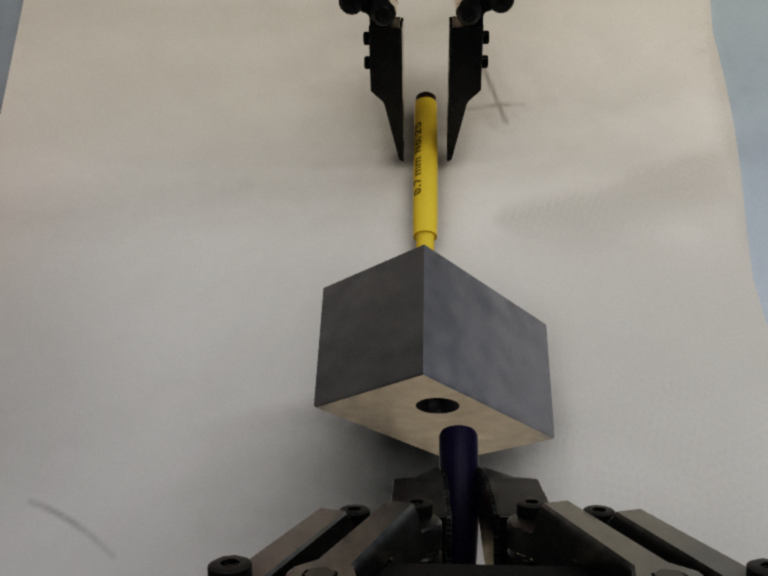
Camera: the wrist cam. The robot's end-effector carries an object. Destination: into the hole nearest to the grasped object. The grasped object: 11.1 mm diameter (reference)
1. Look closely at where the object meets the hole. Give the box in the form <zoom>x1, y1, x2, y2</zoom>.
<zoom>330, 350, 550, 570</zoom>
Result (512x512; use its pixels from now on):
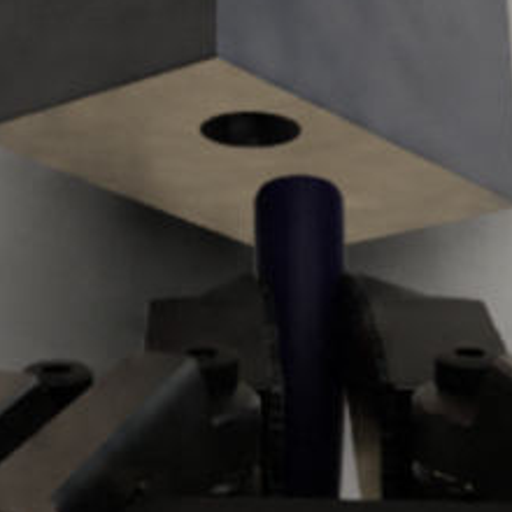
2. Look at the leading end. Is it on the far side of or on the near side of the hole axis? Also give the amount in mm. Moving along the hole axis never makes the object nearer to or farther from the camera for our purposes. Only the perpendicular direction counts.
near side, 3.7 mm
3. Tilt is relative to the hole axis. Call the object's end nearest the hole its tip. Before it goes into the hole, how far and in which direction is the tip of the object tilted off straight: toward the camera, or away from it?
7.7° away from the camera
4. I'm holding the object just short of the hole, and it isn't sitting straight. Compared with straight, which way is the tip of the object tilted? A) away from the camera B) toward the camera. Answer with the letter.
A
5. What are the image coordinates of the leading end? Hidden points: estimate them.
[298, 193]
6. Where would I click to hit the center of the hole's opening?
[250, 130]
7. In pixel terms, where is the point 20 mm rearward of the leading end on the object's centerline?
[301, 347]
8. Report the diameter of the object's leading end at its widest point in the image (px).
90 px
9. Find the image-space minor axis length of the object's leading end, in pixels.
40 px
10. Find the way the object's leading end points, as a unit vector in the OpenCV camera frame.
[0.04, -0.80, 0.60]
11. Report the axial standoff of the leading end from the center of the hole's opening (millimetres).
9.7 mm
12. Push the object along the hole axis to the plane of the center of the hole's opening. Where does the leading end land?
[297, 120]
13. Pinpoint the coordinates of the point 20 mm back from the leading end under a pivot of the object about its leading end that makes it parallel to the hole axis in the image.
[301, 355]
